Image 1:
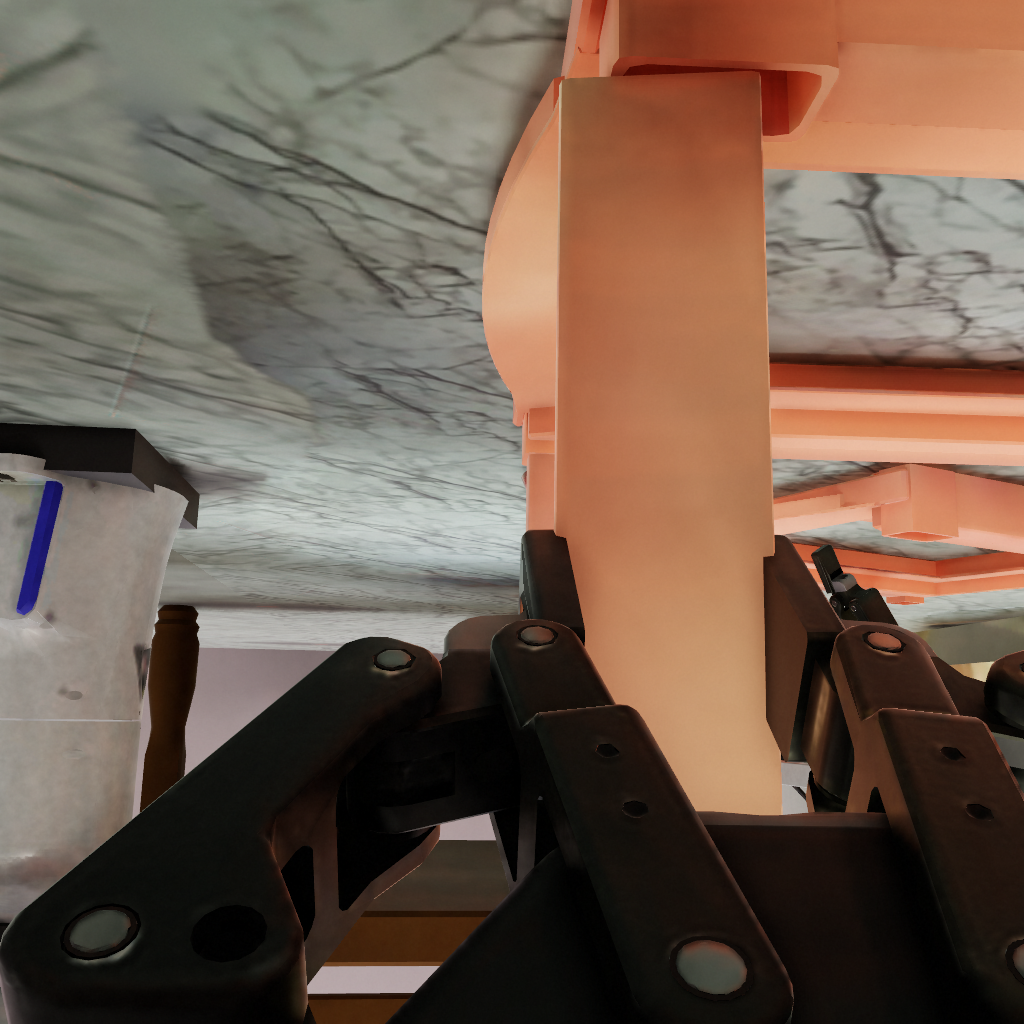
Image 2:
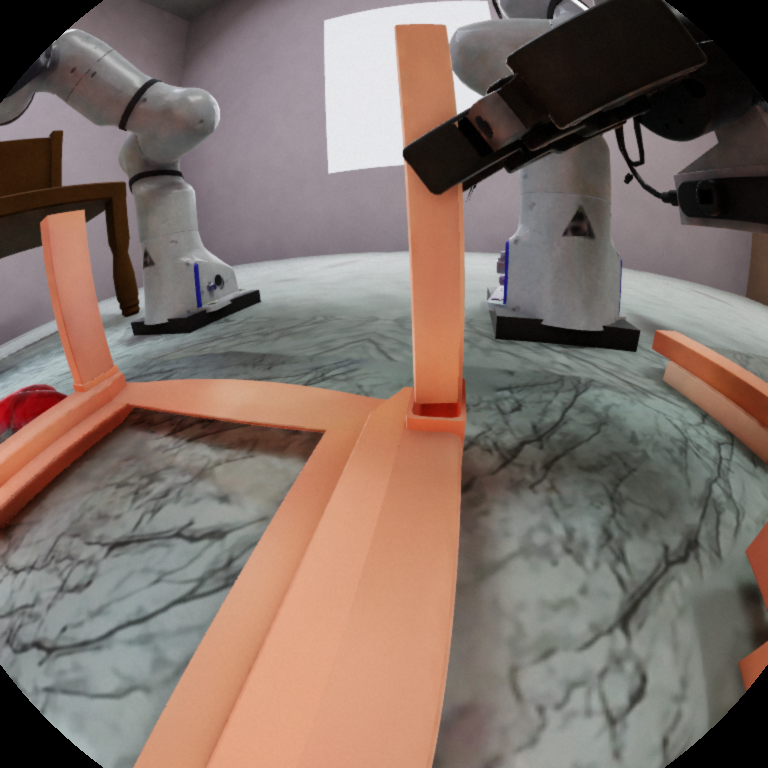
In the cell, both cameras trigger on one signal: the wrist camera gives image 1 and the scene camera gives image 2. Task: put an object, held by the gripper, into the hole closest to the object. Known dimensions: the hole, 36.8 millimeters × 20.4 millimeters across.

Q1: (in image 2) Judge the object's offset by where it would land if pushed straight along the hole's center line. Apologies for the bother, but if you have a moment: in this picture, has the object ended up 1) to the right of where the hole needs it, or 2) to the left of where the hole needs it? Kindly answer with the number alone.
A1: 2
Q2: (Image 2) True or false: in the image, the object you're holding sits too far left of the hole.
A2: True
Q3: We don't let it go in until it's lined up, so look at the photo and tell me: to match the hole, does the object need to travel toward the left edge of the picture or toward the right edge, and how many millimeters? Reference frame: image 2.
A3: Toward the right edge, 1.6 mm
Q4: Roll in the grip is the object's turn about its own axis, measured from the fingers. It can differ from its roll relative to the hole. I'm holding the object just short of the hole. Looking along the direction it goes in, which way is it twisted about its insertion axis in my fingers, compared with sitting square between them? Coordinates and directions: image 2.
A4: Counterclockwise
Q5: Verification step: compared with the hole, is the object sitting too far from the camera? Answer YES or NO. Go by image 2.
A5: YES
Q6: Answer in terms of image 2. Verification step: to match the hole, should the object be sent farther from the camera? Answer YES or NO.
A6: NO
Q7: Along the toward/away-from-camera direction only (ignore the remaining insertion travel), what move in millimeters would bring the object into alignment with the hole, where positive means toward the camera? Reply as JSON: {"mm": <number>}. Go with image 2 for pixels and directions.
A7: {"mm": 10.4}
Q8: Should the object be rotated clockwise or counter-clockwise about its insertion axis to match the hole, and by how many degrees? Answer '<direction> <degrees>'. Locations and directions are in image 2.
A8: clockwise 8
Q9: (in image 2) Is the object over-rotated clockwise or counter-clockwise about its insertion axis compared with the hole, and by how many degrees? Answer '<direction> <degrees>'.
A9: counter-clockwise 8
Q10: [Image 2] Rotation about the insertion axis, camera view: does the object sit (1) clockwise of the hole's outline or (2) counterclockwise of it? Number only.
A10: 2
